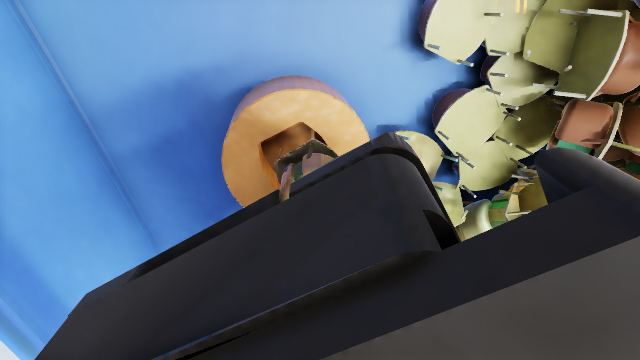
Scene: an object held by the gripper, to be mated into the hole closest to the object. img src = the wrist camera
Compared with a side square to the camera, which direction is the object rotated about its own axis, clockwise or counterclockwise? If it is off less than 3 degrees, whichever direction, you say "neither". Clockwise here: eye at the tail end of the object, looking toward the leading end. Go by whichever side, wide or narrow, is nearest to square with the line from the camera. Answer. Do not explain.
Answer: counterclockwise

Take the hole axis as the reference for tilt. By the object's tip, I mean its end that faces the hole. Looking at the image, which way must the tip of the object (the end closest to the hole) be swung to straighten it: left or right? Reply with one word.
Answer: left

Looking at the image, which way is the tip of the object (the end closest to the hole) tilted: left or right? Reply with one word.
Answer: right

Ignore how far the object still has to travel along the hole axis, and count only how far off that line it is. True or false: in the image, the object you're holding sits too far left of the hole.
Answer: False

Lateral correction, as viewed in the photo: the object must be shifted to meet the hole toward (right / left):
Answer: Left

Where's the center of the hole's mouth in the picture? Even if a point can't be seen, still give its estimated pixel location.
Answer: [298, 164]

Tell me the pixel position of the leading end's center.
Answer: [314, 165]

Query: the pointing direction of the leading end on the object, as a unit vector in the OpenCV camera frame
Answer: [-0.02, -0.50, 0.87]

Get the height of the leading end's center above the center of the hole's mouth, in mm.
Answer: 1.4 mm

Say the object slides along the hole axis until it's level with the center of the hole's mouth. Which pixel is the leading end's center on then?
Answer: [314, 163]

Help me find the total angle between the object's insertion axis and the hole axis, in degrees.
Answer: 6 degrees
